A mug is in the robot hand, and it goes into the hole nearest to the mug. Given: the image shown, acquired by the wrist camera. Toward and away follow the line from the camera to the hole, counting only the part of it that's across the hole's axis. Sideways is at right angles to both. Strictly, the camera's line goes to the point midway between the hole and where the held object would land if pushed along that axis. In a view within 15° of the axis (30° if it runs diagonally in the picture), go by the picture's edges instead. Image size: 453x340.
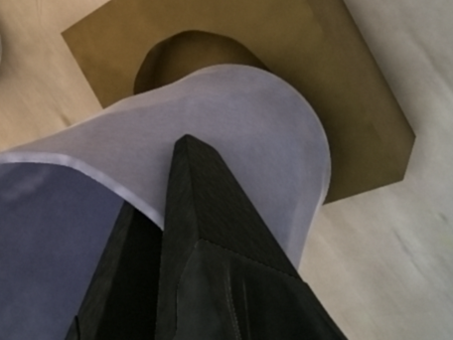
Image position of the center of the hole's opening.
[206, 114]

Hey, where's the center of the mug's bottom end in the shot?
[244, 148]

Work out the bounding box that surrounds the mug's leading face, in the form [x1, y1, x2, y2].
[168, 64, 330, 228]

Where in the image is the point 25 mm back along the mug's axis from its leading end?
[215, 177]

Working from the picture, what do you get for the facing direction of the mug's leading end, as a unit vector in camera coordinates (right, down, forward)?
[0.43, -0.25, 0.87]

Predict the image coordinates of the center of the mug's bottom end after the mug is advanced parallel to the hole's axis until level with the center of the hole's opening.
[256, 135]

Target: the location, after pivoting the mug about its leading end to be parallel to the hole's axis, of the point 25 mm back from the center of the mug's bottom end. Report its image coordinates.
[216, 179]

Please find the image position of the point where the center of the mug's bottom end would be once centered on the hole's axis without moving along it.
[192, 126]

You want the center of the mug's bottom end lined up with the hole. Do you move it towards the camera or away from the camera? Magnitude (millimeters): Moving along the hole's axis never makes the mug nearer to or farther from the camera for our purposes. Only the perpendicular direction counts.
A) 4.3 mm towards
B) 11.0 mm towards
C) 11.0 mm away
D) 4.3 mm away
C

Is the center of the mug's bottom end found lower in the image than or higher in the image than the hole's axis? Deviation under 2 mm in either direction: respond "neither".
lower

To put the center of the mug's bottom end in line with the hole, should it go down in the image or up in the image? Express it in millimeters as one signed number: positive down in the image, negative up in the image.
-20.3

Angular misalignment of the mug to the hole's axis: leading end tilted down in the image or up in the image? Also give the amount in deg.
1 degree down
